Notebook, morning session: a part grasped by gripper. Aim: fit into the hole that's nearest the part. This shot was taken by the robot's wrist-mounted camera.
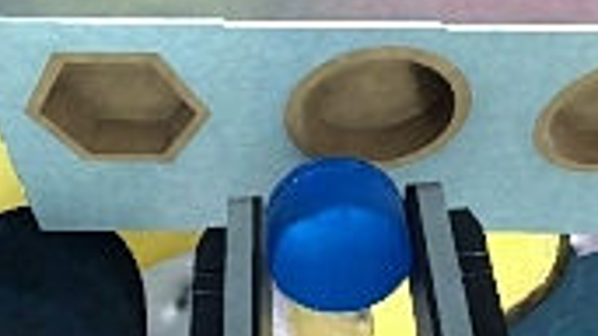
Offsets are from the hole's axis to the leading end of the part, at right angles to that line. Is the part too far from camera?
Yes
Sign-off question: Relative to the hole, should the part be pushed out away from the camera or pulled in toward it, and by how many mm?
In toward the camera, 7.1 mm
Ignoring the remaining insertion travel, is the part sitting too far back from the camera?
Yes.
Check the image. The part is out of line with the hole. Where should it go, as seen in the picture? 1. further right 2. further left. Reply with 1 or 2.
1
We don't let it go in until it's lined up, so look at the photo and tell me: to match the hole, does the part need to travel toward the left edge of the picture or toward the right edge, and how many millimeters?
Toward the right edge, 11.2 mm
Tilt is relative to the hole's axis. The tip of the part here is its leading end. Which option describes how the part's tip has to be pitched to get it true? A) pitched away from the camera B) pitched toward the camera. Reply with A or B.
B
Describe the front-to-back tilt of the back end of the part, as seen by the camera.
Leaning toward the camera
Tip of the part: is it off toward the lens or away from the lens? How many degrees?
Away from the lens, 18.9°
